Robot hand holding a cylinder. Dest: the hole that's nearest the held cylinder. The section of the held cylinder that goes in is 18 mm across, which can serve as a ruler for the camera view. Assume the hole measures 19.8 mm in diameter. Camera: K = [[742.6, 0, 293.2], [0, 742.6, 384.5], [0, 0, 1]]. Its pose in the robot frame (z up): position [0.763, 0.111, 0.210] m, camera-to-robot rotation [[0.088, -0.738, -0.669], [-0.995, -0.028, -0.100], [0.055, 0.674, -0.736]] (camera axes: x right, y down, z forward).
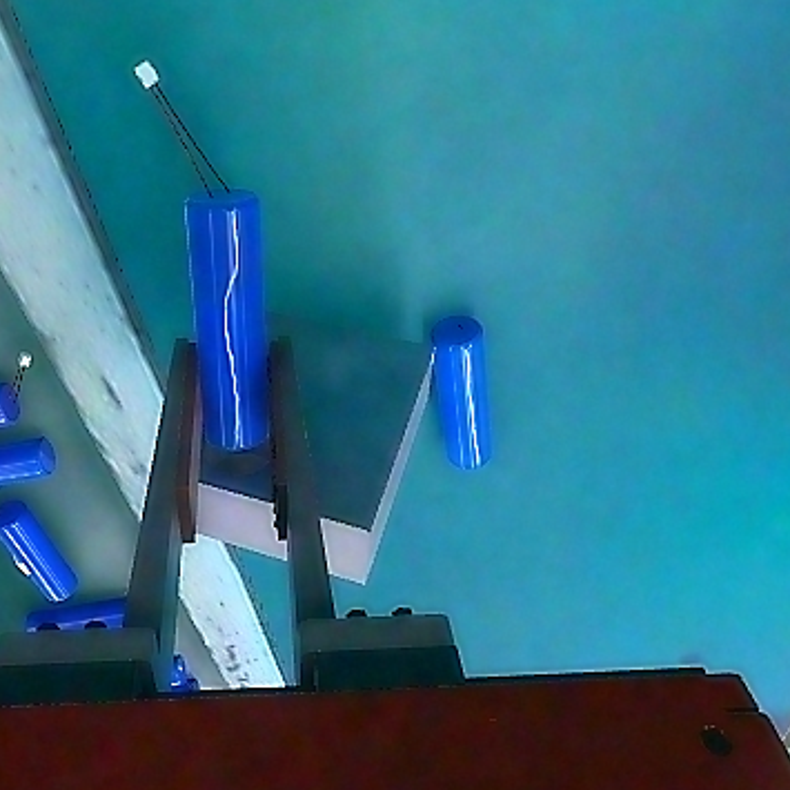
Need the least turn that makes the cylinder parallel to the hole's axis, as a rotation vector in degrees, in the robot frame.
[2, -16, 0]
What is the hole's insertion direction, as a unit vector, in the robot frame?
[-0.99, -0.10, 0.00]
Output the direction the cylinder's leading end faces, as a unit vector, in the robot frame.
[-0.96, -0.09, 0.27]
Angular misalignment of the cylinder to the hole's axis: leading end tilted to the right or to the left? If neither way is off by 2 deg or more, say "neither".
neither
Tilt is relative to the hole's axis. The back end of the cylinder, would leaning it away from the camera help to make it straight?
No
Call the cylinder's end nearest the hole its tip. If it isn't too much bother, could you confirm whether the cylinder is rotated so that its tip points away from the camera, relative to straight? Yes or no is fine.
No
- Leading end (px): [237, 435]
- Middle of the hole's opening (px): [240, 448]
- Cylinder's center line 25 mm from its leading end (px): [231, 354]
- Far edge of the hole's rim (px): [237, 423]
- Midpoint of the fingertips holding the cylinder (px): [234, 367]
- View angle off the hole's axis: 43 deg
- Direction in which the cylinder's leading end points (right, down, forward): [0.02, 0.89, 0.45]
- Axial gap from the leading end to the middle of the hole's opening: 5.1 mm
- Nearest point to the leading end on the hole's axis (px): [238, 436]
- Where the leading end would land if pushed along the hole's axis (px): [238, 448]
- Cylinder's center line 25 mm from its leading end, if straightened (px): [230, 369]
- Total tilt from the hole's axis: 16 deg
